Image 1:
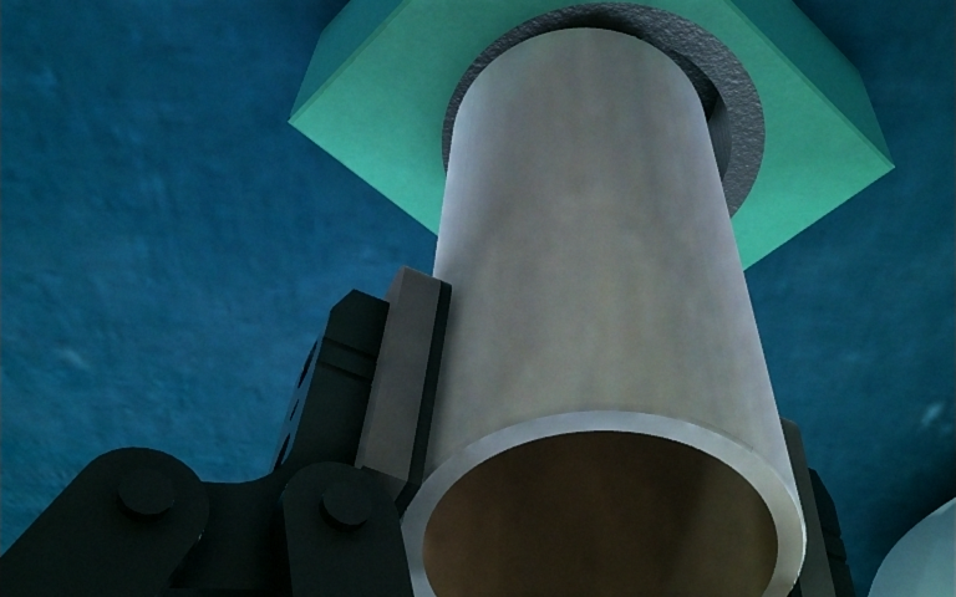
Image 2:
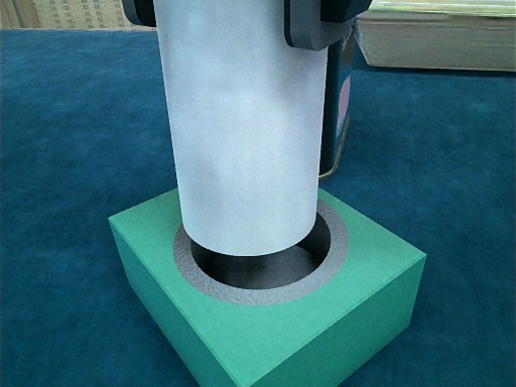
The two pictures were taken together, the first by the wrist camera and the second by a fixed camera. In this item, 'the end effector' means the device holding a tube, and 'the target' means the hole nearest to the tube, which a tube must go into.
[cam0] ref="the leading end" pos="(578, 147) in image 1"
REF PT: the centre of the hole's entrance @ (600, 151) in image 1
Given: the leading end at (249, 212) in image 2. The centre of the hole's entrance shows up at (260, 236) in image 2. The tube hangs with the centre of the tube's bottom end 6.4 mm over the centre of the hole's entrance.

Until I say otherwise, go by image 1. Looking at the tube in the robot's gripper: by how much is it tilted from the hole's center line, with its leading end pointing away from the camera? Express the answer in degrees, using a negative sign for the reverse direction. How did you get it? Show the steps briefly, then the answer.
If it were straight, the tube would be seen about 33° from end-on
It's seen about 29° from end-on
Its rear end leans 33 - 29 = 4° closer to the camera, so its leading end points farther from the camera
Answer: 4

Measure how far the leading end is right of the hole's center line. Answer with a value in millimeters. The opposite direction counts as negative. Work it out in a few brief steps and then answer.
Leading end at (578, 147), hole at (600, 151)
Gap along the axis ≈ 6.4 mm
Pushed straight in, it lands at (578, 129)
Its miss has a component of 22.3 px left
Scale that way ≈ 5.34 px/mm
Offset = 22.3 / 5.34 = 4.2 mm
Answer: -4.2

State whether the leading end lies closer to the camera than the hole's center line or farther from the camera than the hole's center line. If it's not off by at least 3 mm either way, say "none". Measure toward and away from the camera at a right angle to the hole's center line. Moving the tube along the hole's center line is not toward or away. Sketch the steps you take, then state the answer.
Image 1: leading end at (578, 147), hole at (600, 151)
Image 2: leading end at (249, 212), hole at (260, 236)
Let g be the gap along the axis, d the offset away from image 1's camera, and s the offset to the right in image 1
s ≈ -4.2 mm
In image 1 it looks -0.8 mm out along the axis: 0.54 g + 0.84 d + 0.02 s = -0.8
In image 2 it looks 8.4 mm out along the axis: 0.75 g - 0.66 d - 0.1 s = 8.4
Solving: g = 6.3 mm, d = -4.9 mm
Answer: closer

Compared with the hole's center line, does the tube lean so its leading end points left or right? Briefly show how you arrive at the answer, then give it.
Leading end at (578, 147)
50 mm back along its center line: (586, 312)
If it were straight, that would be at (577, 330)
The difference has a component of 9.4 px right
At about 6.79 px/mm, that's 9.4 / 6.79 = 1.4 mm
Its rear end leans asin(1.4 / 50) = 2° that way, so its leading end points left
Answer: left
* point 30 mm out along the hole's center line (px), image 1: (602, 248)
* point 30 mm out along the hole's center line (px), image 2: (256, 163)
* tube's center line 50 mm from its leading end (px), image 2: (245, 70)
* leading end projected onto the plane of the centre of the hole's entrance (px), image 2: (250, 226)
